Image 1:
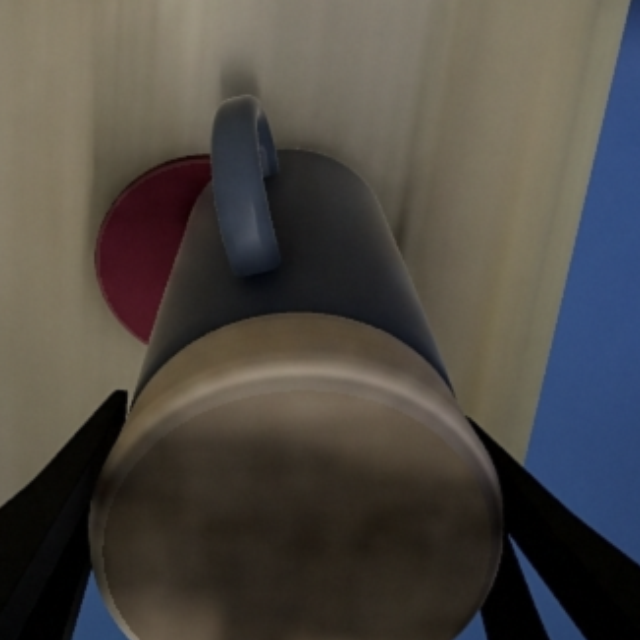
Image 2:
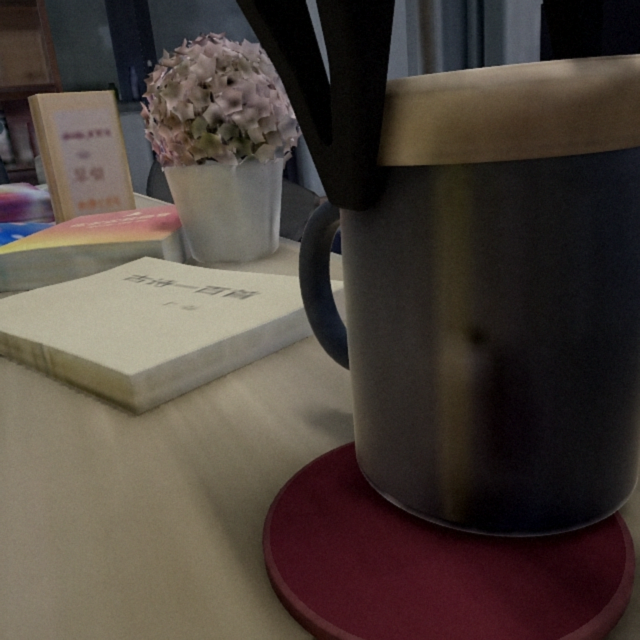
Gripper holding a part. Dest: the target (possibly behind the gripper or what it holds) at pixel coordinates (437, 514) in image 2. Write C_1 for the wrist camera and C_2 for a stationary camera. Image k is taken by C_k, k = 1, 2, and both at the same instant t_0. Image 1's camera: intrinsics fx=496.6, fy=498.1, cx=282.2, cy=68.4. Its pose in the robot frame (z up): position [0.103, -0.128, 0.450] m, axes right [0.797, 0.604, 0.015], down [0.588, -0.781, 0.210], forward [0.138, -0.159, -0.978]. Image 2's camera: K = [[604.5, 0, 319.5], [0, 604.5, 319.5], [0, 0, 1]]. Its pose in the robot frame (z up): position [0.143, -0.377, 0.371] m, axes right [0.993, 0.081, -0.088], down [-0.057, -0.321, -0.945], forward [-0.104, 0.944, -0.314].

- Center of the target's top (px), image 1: [209, 266]
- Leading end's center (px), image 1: [286, 243]
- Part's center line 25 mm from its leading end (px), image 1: [288, 283]
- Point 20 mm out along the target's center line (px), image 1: [202, 299]
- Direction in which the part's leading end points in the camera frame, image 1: [-0.02, -0.21, 0.98]
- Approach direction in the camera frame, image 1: [-0.01, -0.21, 0.98]
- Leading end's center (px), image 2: [488, 450]
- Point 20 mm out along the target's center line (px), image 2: [435, 447]
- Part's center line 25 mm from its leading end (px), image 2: [488, 375]
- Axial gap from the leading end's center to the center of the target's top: 2 mm
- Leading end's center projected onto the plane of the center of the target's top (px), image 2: [488, 456]
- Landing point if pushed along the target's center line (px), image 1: [286, 240]
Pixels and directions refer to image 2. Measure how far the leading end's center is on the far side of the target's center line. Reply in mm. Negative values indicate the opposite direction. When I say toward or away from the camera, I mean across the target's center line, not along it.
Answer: 30
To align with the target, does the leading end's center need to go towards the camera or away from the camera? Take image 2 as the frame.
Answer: Towards
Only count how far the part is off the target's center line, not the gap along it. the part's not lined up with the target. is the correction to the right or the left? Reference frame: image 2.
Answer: to the left
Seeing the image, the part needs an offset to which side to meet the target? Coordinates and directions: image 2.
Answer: The left
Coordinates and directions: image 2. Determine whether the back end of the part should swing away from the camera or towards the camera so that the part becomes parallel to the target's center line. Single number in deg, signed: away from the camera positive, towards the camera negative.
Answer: 0
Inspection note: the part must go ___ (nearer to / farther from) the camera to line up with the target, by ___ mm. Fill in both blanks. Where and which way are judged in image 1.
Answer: Farther from, 14 mm
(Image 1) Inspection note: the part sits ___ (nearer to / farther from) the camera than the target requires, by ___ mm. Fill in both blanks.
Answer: Nearer to, 14 mm
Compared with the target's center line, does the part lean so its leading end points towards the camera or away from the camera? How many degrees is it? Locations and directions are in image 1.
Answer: 0 deg
